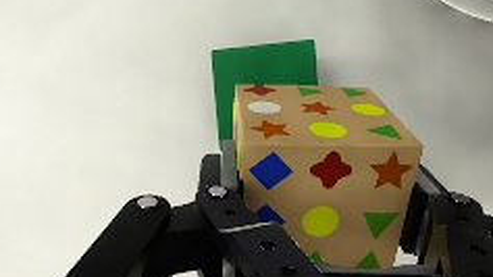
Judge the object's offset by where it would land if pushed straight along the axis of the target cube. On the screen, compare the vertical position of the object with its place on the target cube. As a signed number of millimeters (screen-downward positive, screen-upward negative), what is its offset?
+21.2 mm

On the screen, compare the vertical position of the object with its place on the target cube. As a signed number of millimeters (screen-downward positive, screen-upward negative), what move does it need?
-21.2 mm

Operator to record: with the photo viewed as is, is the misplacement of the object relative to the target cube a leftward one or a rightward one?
Rightward

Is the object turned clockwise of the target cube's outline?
Yes.

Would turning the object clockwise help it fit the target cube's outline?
No.

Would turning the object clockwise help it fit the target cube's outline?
No.

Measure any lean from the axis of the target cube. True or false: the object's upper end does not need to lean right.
true

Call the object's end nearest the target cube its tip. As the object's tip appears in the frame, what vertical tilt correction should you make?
Tip tilted down

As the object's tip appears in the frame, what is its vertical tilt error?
Tip tilted up
